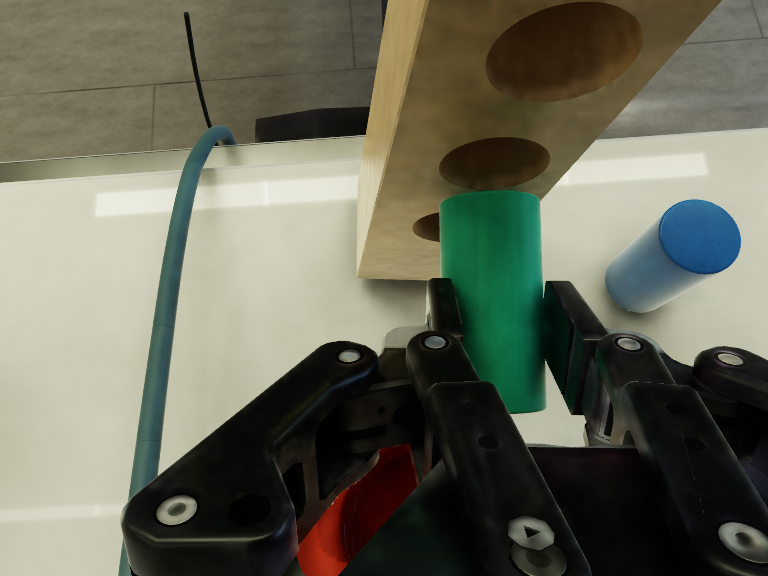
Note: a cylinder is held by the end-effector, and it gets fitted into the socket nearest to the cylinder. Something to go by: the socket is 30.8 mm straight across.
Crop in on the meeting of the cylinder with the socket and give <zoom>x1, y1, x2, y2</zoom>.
<zoom>280, 10, 720, 450</zoom>
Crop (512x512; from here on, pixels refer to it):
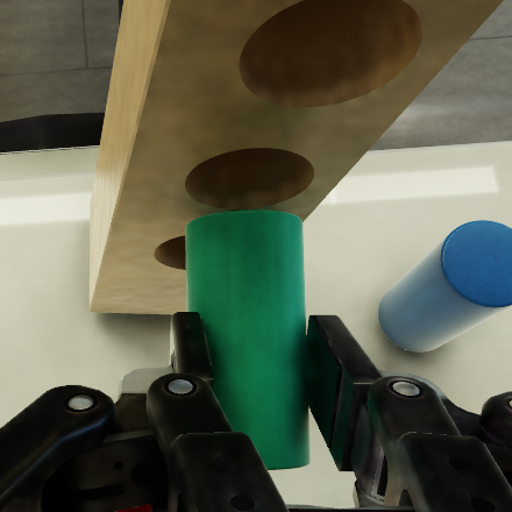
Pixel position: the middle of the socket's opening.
(248, 181)
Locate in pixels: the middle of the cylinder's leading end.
(243, 224)
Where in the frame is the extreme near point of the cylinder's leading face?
(241, 209)
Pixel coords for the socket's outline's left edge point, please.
(185, 187)
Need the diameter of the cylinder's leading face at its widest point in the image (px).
117 px
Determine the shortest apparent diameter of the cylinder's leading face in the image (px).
27 px
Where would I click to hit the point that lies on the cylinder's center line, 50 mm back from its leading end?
(247, 419)
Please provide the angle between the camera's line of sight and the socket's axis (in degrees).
63 degrees
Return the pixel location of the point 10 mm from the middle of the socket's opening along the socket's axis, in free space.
(251, 219)
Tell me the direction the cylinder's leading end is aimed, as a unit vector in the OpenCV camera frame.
[-0.01, -1.00, 0.09]
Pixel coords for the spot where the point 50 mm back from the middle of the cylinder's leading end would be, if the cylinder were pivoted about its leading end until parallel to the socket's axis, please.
(254, 418)
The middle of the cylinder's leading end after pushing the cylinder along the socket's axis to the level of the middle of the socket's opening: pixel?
(241, 203)
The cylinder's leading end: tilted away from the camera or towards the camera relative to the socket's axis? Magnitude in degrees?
towards, 10 degrees
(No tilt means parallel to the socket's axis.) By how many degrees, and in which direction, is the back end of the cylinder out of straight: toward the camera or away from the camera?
10°, away from the camera
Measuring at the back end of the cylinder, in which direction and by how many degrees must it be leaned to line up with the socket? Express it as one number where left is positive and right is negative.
-2°
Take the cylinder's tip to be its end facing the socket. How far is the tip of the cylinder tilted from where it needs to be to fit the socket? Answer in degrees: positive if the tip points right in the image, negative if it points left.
+2°
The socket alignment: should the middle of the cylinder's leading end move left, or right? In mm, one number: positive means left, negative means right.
-2.0
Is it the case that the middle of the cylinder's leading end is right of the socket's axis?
no
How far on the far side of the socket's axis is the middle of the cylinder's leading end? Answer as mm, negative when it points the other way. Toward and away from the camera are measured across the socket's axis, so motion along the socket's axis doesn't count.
11.6
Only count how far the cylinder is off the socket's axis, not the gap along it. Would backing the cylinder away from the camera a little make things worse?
Yes
